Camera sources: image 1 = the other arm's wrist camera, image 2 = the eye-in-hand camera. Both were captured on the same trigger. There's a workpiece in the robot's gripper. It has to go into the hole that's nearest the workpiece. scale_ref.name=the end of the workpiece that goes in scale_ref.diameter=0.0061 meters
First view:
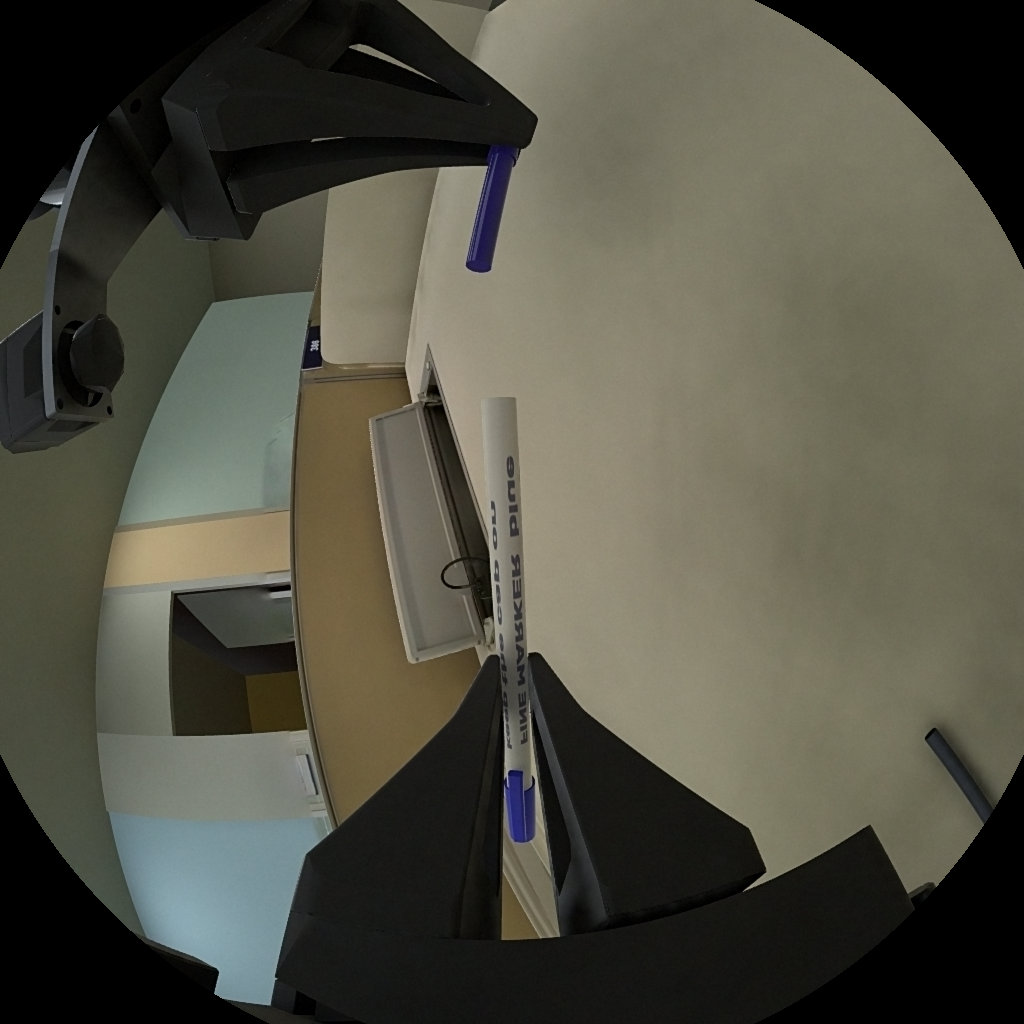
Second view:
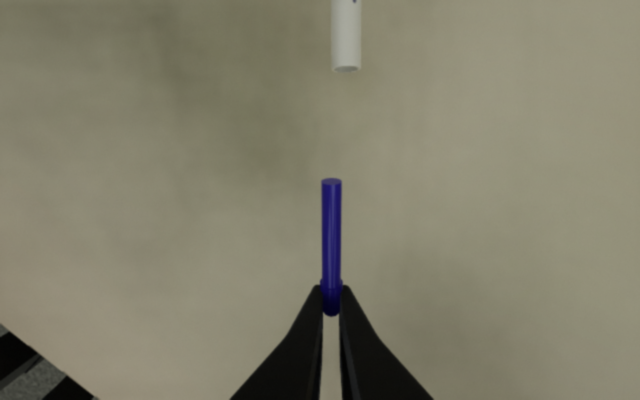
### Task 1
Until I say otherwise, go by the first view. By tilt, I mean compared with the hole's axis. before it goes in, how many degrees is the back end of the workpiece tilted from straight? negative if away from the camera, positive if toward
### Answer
-4°

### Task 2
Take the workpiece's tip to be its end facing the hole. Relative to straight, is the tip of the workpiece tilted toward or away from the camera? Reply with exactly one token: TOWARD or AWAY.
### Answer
TOWARD

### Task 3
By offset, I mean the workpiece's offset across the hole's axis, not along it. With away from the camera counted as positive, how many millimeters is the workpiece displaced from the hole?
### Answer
-6.0 mm
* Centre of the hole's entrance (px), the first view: (498,399)
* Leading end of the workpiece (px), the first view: (478,266)
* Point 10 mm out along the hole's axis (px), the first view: (496,357)
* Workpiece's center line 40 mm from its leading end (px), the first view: (503,152)
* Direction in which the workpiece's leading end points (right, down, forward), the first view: [-0.13, 0.99, 0.10]
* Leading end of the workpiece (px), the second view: (331,181)
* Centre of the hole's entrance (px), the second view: (346,69)
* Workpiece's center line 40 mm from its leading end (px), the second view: (331,290)
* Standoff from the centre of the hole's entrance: 31.4 mm
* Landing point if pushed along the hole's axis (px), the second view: (330,65)
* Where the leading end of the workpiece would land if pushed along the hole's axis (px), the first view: (483,396)
